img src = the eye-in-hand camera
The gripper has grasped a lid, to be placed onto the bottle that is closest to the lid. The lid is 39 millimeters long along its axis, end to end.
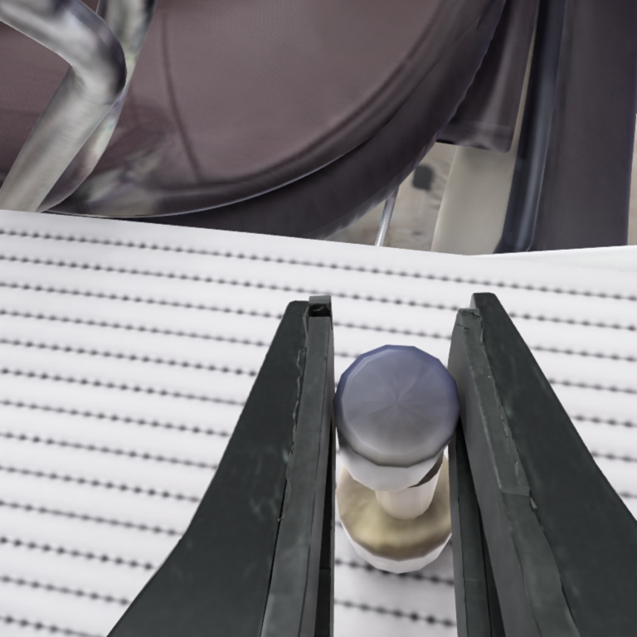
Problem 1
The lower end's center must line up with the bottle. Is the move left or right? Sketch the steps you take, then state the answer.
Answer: Lower end at [387, 442], bottle at [406, 450]
Gap along the axis ≈ 2.0 mm
Pushed straight on, it lands at [387, 445]
Its miss has a component of 18.5 px left
Scale that way ≈ 6.22 px/mm
Offset = 18.5 / 6.22 = 3.0 mm
So: Right

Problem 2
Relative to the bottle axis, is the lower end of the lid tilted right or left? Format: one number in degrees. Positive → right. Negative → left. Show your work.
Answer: Lower end at [387, 442]
30 mm back along its center line: [394, 414]
If it were straight, that would be at [384, 381]
The difference has a component of 8.0 px right
At about 8.38 px/mm, that's 8.0 / 8.38 = 1.0 mm
Its upper end leans asin(1.0 / 30) = 2° that way, so its lower end points left
So: -2

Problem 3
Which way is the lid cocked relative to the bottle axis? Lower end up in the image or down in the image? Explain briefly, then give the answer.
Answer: Lower end at [387, 442]
30 mm back along its center line: [394, 414]
If it were straight, that would be at [384, 381]
The difference has a component of 32.7 px down in the image
At about 8.0 px/mm, that's 32.7 / 8.0 = 4.1 mm
Its upper end leans asin(4.1 / 30) = 8° that way, so its lower end points up in the image
So: Up

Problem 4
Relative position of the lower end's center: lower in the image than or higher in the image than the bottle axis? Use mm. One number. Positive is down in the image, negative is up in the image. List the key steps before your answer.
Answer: Lower end at [387, 442], bottle at [406, 450]
Gap along the axis ≈ 2.0 mm
Pushed straight on, it lands at [387, 445]
Its miss has a component of 5.2 px up in the image
Scale that way ≈ 6.12 px/mm
Offset = 5.2 / 6.12 = 0.8 mm
So: -0.8
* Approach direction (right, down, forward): [0.10, 0.41, 0.91]
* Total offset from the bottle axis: 3.1 mm
